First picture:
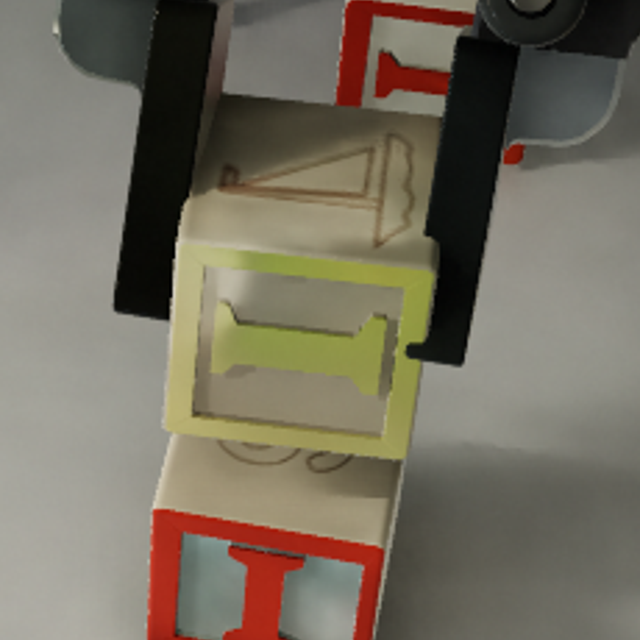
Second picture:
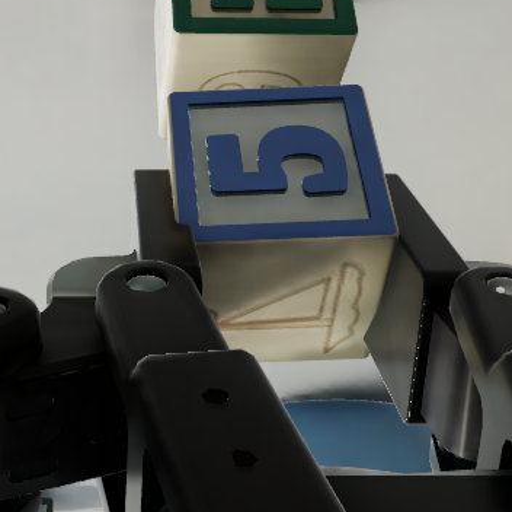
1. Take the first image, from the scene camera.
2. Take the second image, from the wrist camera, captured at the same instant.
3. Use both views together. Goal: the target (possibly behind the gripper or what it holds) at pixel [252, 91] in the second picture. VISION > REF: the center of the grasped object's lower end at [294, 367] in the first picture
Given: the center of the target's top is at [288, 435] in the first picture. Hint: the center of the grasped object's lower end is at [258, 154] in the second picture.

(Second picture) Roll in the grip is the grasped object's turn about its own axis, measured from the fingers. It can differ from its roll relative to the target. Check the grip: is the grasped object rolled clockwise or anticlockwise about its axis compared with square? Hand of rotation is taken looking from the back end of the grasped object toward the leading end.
anticlockwise
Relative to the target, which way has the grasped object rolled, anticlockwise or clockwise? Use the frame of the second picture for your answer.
anticlockwise
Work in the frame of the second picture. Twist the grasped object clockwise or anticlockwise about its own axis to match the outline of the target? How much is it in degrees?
clockwise, 4 degrees
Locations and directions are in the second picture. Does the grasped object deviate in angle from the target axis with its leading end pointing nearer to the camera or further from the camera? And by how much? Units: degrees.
further, 9 degrees
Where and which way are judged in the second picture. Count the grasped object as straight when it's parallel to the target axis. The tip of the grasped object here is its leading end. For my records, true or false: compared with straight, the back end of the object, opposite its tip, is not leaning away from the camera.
True
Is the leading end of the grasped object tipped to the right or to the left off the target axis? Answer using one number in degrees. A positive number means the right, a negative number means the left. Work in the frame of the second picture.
-2
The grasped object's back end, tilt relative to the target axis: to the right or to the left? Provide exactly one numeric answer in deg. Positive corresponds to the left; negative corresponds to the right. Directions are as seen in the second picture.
-2
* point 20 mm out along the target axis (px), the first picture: [299, 330]
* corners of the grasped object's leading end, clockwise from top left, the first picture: [188, 278], [419, 304], [408, 463], [161, 434]
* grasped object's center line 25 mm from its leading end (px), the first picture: [313, 204]
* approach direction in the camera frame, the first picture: [-0.01, 0.65, 0.76]
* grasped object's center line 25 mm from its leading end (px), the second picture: [277, 282]
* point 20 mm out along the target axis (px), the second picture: [263, 193]
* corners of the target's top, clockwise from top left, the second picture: [172, 31], [361, 33], [322, 143], [158, 141]
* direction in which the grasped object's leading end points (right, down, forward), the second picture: [-0.01, -0.74, 0.68]
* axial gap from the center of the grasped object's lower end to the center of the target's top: 12.8 mm
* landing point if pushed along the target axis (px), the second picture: [252, 90]
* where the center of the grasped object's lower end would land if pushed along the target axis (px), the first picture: [287, 434]
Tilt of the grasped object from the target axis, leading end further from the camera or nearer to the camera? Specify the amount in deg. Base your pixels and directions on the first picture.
nearer, 9 degrees
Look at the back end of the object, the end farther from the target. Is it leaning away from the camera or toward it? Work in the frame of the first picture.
Away
